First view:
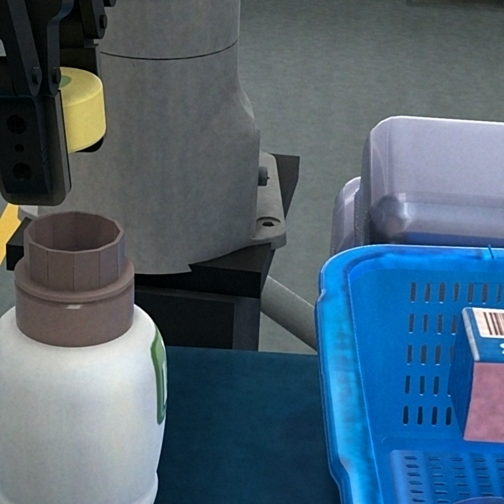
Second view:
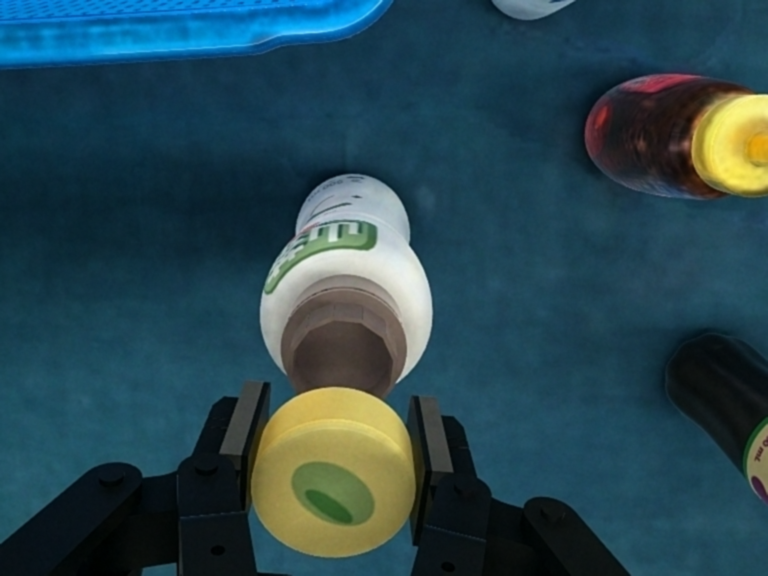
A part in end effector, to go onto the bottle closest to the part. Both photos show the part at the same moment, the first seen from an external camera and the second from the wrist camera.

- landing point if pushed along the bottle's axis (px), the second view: (340, 395)
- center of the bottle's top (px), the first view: (74, 231)
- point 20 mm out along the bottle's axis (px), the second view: (340, 396)
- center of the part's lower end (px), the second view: (336, 451)

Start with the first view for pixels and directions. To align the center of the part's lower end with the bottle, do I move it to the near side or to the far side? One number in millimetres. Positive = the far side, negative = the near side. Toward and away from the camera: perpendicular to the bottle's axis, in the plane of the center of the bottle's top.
-2

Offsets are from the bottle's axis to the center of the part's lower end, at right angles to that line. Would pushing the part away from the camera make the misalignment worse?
Yes
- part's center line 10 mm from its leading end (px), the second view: (334, 474)
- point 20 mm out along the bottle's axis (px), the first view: (73, 178)
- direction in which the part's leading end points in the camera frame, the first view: [0.03, 0.90, 0.44]

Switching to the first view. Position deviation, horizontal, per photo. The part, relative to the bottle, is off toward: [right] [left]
Left

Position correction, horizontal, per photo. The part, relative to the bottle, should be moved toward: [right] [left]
Right
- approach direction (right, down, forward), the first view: [-0.05, 0.90, 0.44]
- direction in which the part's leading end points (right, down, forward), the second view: [-0.03, -0.36, 0.93]
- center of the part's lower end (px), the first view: (46, 135)
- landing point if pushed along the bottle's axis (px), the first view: (48, 228)
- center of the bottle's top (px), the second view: (342, 368)

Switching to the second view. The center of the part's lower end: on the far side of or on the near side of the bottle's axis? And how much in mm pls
9 mm to the far side
